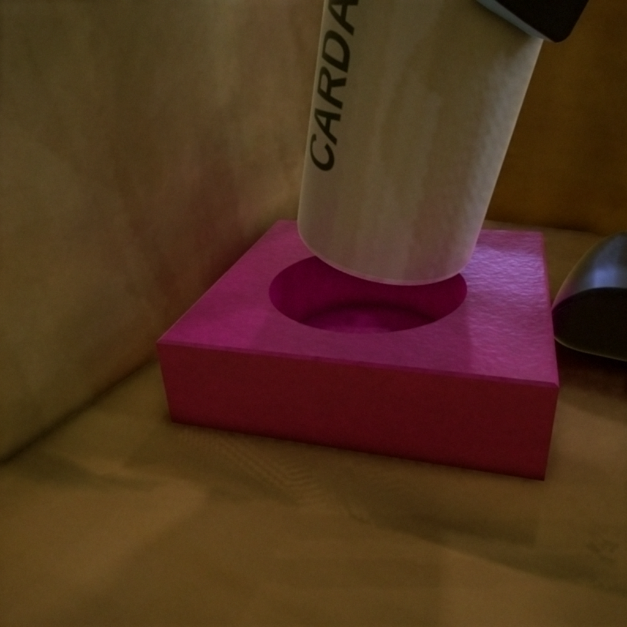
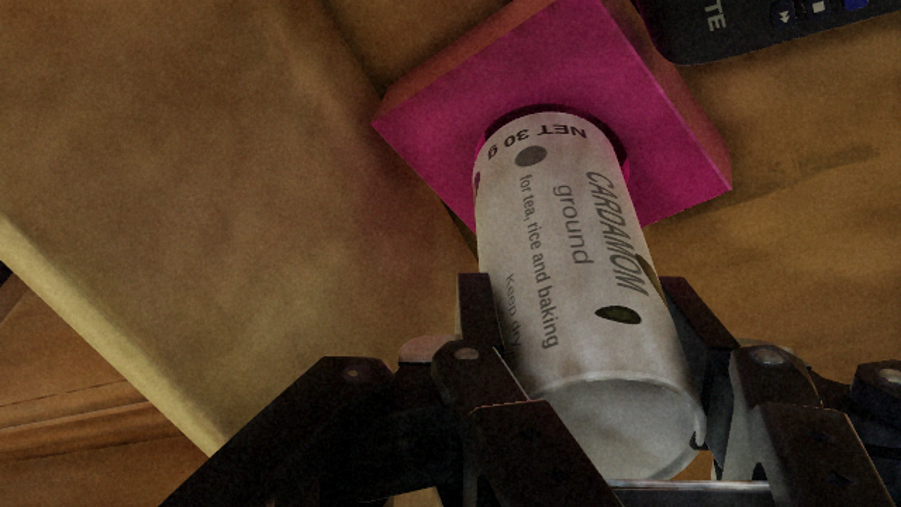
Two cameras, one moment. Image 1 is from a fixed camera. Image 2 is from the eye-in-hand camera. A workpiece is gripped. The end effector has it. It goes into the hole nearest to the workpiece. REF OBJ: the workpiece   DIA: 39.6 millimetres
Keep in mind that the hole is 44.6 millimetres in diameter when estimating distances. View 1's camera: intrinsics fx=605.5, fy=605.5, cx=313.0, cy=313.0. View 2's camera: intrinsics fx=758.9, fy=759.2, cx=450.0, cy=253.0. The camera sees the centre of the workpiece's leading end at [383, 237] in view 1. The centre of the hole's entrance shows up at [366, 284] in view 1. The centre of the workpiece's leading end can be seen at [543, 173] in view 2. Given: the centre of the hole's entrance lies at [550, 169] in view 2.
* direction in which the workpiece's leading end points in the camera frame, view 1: [-0.13, 0.79, 0.60]
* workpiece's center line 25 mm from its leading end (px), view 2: [555, 229]
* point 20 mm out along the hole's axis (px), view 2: [541, 214]
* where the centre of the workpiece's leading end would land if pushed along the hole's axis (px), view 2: [547, 152]
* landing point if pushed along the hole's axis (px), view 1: [383, 276]
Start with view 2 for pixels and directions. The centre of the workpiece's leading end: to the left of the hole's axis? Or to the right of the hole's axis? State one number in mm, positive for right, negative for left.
-1.6
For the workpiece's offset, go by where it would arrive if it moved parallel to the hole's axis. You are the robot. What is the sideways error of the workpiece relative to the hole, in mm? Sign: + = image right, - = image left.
-1.6 mm
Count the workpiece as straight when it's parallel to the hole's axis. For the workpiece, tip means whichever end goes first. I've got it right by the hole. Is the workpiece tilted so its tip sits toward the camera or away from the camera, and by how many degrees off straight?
Tip away from the camera, 5°
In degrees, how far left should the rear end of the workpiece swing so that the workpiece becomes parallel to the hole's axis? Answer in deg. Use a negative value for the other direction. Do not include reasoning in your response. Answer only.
+13
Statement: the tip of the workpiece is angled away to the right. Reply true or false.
false
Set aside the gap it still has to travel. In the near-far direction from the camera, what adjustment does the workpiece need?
Move it farther from the camera.
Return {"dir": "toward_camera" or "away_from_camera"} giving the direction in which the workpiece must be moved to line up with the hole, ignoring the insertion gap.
{"dir": "away_from_camera"}
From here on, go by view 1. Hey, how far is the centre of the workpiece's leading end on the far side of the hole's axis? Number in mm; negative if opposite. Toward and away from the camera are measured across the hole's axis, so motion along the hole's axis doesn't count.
+4.6
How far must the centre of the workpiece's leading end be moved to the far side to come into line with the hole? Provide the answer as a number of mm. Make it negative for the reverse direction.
-4.6
